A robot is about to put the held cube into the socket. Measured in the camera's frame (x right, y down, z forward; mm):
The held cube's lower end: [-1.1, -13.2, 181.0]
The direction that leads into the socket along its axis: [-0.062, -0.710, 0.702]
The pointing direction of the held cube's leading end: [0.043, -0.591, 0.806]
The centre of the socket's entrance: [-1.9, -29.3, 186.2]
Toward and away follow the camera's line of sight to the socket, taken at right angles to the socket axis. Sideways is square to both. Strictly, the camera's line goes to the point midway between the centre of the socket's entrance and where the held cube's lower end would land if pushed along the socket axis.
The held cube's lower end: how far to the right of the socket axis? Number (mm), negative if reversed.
-0.6
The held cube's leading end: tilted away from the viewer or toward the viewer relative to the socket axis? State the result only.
away
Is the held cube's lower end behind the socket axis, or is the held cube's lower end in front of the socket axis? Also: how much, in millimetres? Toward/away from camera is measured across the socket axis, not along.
behind, 7.5 mm
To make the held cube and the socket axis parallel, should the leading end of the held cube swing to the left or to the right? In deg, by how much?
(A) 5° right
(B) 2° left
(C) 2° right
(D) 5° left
D
